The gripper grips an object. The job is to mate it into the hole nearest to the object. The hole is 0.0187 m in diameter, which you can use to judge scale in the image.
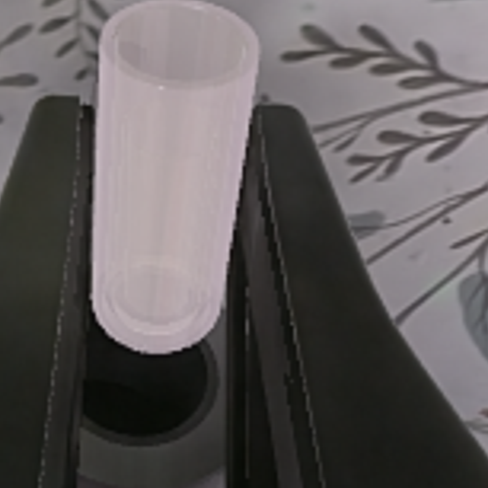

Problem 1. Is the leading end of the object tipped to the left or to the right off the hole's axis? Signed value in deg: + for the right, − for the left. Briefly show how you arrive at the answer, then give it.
Leading end at [155, 304]
30 mm back along its center line: [175, 95]
If it were straight, that would be at [221, 120]
The difference has a component of 52.3 px to the left
At about 10.29 px/mm, that's 52.3 / 10.29 = 5.1 mm
Its tail end leans asin(5.1 / 30) = 10° that way, so its leading end points to the right
Answer: 10

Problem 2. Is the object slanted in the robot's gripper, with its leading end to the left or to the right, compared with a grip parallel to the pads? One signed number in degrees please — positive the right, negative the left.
0

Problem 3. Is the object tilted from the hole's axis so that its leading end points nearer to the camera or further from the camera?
nearer

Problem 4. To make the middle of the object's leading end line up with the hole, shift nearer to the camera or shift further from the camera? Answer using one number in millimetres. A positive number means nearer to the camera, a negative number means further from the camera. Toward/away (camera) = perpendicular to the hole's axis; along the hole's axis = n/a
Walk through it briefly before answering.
Leading end at [155, 304], hole at [132, 367]
Gap along the axis ≈ 12.5 mm
Pushed straight in, it lands at [133, 366]
Its miss has a component of 1.6 px further from the camera
Scale that way ≈ 6.79 px/mm
Offset = 1.6 / 6.79 = 0.2 mm
Answer: 0.2
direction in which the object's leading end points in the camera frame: [-0.04, 0.76, 0.65]
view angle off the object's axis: 43 degrees
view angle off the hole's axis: 36 degrees
